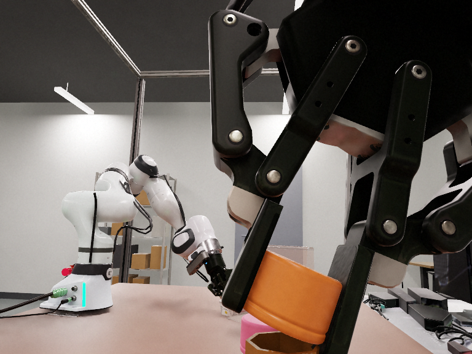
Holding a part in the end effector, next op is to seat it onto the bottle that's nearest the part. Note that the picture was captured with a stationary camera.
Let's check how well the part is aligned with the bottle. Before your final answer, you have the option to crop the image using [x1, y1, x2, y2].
[210, 204, 360, 354]
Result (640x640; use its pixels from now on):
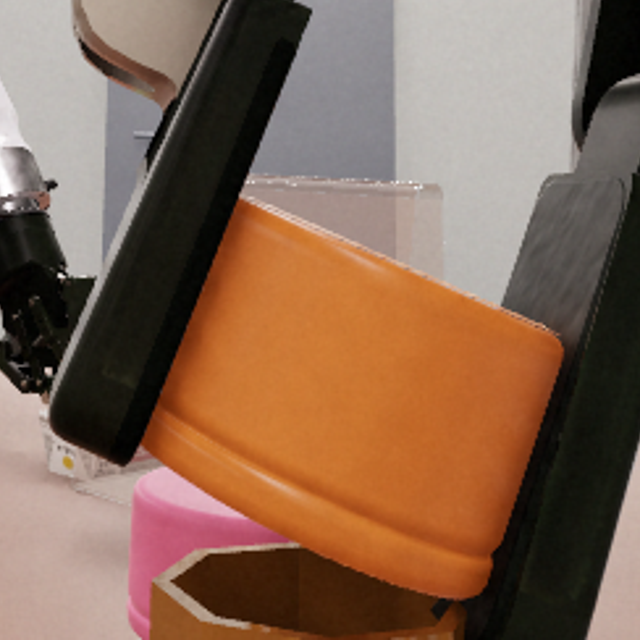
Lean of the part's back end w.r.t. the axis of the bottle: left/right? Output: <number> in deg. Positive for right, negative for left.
21.5
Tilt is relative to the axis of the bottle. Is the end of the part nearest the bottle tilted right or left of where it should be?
left
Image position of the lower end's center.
[293, 502]
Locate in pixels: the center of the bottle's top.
[314, 587]
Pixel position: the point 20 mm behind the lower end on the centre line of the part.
[384, 267]
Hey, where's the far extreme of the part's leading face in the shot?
[291, 468]
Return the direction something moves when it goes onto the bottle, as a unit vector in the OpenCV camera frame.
[-0.03, 0.98, -0.18]
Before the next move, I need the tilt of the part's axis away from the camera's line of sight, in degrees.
80.4°
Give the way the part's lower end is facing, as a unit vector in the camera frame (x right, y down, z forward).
[-0.40, 0.90, -0.16]
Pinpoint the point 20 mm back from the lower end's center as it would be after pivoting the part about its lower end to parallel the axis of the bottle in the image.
[294, 247]
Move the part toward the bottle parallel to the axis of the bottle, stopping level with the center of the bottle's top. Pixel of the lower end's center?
[292, 588]
